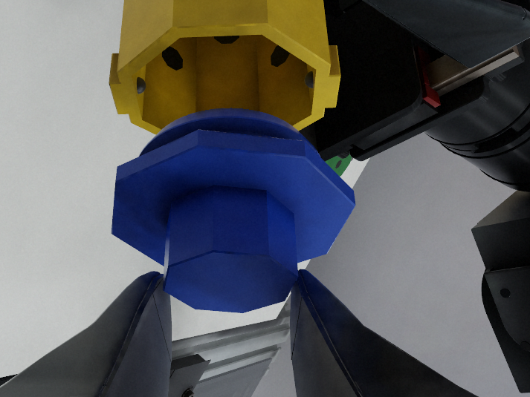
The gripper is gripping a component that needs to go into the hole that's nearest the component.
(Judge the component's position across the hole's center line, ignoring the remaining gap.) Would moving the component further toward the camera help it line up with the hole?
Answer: No
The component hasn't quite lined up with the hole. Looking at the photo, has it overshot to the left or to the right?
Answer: It has overshot to the right.
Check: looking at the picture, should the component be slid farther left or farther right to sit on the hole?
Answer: Farther left
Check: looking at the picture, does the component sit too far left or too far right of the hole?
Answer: Too far right
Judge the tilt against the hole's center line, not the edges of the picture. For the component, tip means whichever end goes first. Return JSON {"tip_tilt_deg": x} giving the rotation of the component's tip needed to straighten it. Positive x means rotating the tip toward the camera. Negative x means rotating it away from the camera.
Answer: {"tip_tilt_deg": 4.5}
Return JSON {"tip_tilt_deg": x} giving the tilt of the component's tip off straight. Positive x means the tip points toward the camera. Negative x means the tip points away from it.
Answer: {"tip_tilt_deg": -4.5}
